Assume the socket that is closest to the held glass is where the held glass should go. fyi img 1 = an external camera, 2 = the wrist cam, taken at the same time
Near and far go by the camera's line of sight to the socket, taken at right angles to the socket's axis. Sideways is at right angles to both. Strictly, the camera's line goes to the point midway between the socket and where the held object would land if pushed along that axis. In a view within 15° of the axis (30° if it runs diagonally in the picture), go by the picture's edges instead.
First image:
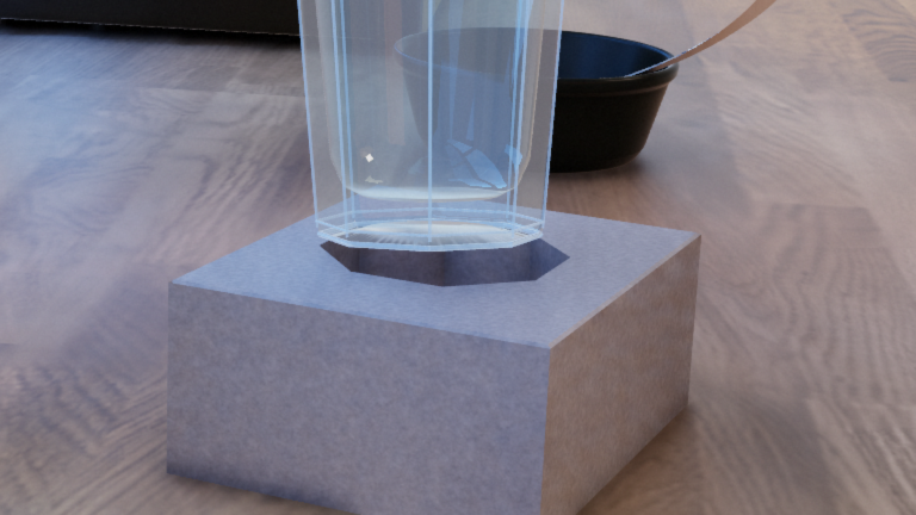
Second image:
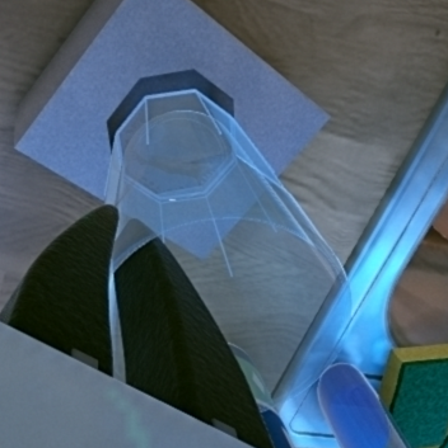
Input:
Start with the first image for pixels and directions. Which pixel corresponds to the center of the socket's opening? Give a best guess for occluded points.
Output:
[444, 251]
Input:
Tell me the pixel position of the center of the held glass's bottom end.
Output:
[430, 238]
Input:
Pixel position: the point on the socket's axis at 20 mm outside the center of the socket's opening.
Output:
[448, 180]
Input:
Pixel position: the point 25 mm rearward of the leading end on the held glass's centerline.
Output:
[430, 147]
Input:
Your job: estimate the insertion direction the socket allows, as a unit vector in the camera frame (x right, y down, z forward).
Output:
[-0.05, 0.96, 0.27]
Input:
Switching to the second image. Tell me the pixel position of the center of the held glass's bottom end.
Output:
[176, 145]
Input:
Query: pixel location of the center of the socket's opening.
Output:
[173, 134]
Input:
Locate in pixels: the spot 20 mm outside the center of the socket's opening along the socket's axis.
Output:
[183, 150]
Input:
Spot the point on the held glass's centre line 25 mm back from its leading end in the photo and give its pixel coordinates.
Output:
[181, 168]
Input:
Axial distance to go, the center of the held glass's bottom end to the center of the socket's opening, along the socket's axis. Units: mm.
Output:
4.1 mm
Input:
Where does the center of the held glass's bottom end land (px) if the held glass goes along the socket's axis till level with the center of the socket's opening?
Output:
[174, 142]
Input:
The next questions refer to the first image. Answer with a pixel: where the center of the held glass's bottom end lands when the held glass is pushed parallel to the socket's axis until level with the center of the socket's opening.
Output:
[429, 252]
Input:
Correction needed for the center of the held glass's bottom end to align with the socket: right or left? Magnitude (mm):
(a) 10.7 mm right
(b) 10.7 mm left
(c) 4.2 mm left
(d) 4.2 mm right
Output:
d
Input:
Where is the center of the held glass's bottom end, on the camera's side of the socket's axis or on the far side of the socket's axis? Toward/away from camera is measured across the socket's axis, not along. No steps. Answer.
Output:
camera's side
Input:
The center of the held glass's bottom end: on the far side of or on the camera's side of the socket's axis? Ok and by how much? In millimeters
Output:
2.0 mm to the camera's side
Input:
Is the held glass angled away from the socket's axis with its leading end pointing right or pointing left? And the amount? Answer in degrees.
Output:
2° right
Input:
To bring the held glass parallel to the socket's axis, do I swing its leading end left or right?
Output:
left
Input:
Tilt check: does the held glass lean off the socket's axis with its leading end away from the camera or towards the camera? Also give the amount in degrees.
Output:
7° towards
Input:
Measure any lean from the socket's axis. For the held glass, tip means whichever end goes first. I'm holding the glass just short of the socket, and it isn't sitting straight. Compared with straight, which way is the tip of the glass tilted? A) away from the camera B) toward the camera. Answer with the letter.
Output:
B
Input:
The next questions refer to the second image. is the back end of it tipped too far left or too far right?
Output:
left
